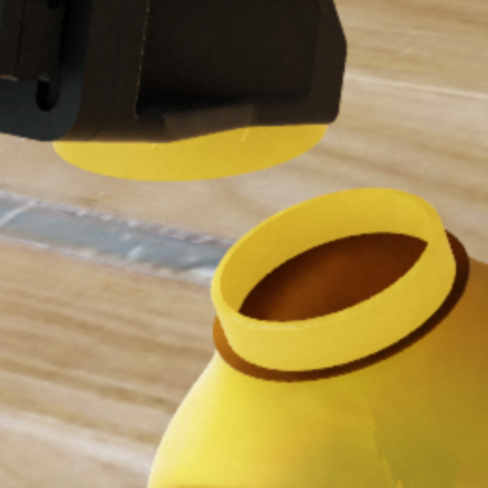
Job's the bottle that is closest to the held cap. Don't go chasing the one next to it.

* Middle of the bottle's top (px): [324, 254]
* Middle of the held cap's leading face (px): [189, 131]
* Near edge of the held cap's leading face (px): [210, 179]
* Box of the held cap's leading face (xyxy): [53, 86, 327, 181]
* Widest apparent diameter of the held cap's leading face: 275 px
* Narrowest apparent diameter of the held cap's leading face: 93 px
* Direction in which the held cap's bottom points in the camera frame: [0.05, 0.93, 0.36]
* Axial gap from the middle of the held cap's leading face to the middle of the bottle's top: 22 mm
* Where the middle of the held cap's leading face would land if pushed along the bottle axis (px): [238, 255]
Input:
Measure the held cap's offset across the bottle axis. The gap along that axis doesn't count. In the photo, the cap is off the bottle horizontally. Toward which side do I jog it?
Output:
The right side
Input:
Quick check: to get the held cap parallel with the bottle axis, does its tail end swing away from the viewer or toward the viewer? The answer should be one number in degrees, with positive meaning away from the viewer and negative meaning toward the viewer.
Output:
-6.4
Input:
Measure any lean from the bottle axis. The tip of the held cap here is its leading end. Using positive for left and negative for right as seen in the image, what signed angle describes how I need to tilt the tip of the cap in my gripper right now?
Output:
-16.3°
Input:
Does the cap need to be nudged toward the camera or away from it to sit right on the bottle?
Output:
Toward it
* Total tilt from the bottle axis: 17.4°
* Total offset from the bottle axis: 15 mm
